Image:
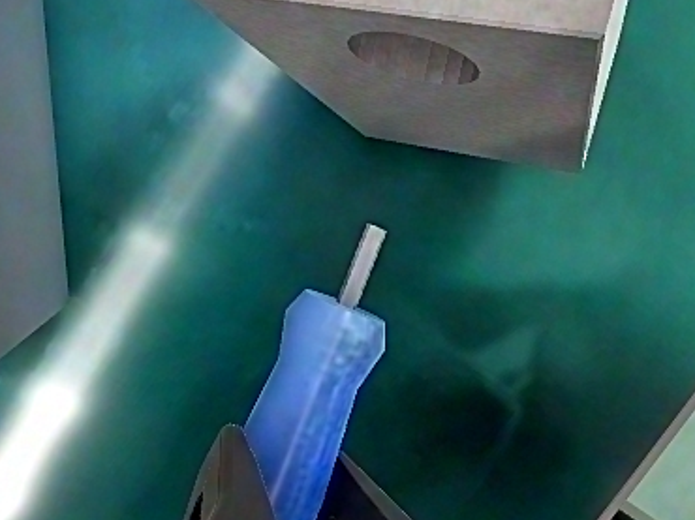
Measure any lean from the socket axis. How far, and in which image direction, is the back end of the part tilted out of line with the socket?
10° to the left

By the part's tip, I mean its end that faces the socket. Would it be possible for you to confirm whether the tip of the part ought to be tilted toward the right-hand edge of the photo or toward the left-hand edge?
It ought to be tilted toward the left-hand edge.

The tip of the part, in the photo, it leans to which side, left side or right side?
right
